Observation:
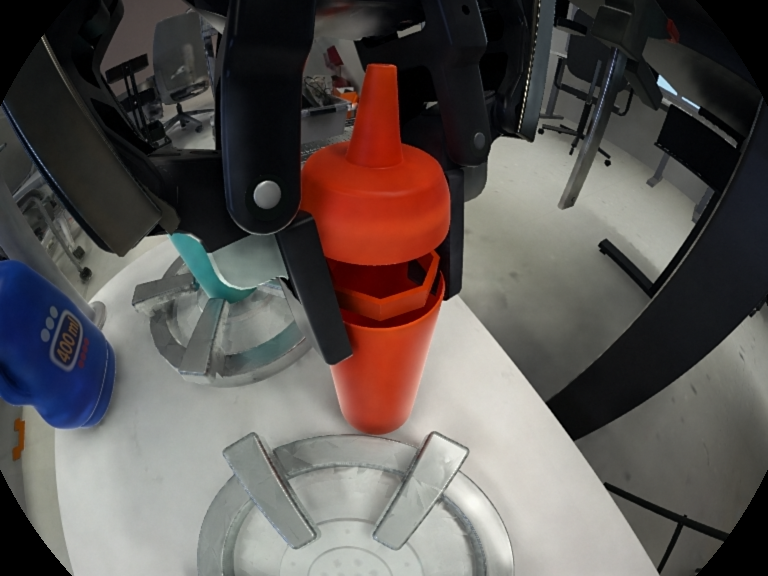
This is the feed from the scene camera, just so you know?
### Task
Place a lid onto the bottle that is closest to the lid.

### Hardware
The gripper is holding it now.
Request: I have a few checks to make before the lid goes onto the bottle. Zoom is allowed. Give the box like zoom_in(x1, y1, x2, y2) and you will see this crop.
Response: zoom_in(240, 10, 650, 420)
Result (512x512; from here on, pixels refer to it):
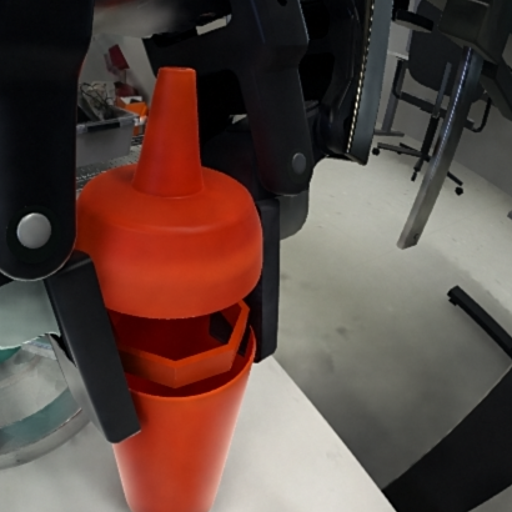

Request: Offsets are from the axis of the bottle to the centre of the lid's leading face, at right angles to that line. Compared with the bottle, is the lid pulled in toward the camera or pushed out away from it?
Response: Pushed out

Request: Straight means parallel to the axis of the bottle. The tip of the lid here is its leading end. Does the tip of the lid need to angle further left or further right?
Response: Further right

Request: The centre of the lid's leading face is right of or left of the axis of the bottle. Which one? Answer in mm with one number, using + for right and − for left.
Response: -2.2

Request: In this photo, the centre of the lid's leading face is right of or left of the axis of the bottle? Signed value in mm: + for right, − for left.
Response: -2.2

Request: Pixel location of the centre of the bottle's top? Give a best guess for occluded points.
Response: (174,307)

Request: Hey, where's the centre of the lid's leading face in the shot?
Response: (163,253)

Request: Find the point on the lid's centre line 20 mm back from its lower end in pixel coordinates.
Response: (168,147)

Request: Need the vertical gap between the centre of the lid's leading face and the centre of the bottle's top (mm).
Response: 10.8

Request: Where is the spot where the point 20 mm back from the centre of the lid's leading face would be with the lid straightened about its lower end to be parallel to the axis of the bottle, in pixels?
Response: (164,146)

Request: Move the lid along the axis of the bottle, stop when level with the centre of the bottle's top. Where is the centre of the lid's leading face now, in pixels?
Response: (163,297)

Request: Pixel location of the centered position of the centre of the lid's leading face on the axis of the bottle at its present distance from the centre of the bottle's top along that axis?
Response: (175,262)
